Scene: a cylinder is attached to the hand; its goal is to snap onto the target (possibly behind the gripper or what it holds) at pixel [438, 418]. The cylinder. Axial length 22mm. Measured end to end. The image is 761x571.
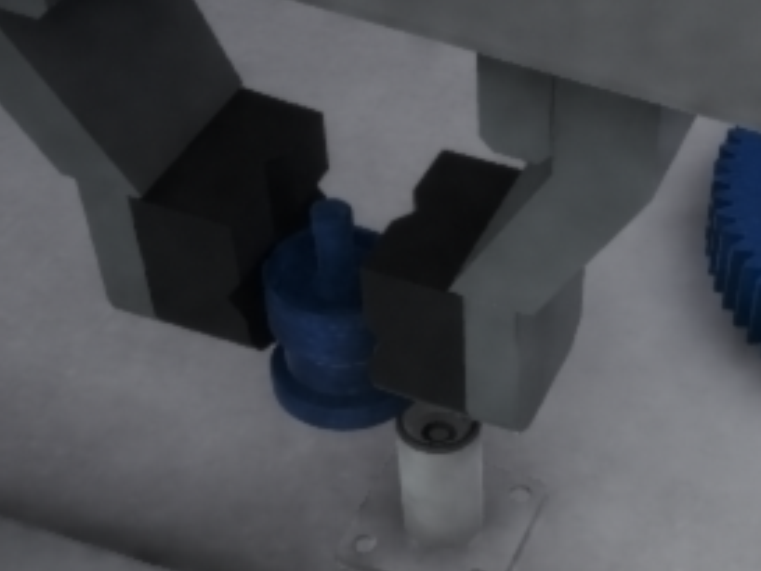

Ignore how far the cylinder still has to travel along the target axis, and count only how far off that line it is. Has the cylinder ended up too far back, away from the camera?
Yes
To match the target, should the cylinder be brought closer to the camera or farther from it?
Closer
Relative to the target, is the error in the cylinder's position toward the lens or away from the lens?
Away from the lens
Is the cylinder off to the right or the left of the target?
It's off to the left.
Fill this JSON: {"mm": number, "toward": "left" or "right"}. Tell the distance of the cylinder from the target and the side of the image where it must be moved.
{"mm": 8, "toward": "right"}
